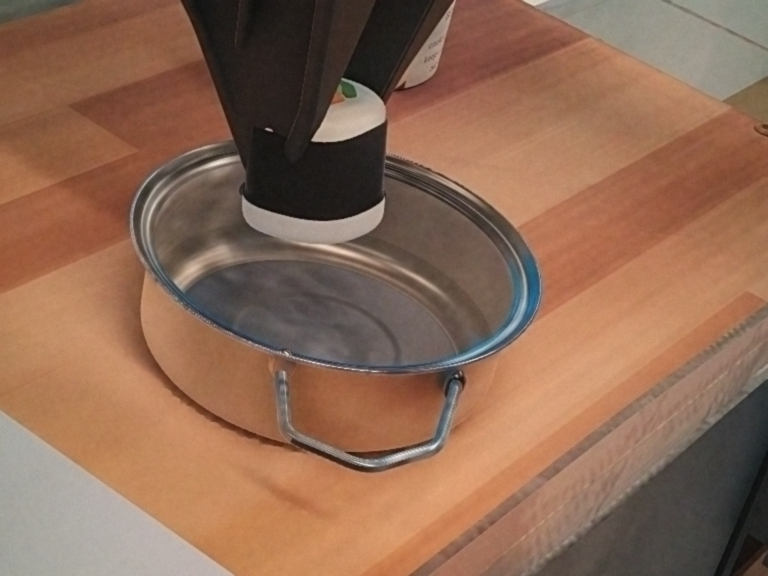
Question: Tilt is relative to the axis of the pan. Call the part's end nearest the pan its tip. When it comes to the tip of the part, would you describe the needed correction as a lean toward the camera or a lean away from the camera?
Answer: Away

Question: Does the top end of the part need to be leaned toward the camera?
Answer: Yes

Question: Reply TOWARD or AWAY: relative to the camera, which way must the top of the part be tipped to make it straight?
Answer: TOWARD

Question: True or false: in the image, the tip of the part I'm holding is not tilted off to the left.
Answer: True

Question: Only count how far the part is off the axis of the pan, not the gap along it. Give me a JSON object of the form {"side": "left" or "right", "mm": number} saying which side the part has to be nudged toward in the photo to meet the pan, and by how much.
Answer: {"side": "right", "mm": 7.4}

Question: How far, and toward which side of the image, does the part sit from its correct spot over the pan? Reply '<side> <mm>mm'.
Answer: left 7.4mm

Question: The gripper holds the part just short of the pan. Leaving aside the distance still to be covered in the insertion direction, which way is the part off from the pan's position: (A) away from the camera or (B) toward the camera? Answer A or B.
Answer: A

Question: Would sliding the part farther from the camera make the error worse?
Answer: Yes
